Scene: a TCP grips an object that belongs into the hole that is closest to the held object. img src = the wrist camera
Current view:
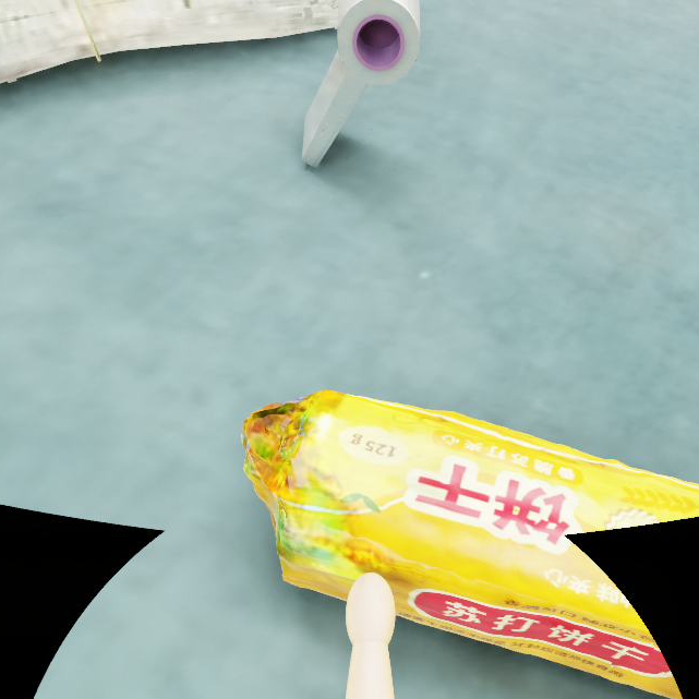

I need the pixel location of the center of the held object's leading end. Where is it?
(370, 573)
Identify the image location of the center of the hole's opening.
(378, 43)
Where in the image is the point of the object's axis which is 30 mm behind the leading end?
(370, 685)
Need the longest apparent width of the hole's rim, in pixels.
48 px
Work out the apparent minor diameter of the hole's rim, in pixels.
44 px
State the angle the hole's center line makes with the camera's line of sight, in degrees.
30°
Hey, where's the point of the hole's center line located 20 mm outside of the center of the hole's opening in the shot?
(378, 75)
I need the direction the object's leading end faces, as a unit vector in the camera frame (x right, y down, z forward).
[-0.01, -0.91, 0.41]
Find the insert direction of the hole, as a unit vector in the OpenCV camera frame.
[0.00, -0.92, 0.39]
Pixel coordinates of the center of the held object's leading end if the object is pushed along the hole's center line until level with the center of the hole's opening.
(377, 49)
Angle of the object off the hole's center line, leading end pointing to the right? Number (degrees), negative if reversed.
0
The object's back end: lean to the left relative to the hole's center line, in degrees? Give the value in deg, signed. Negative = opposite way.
0
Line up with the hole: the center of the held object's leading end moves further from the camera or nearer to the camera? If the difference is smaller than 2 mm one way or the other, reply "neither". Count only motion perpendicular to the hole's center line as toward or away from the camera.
nearer
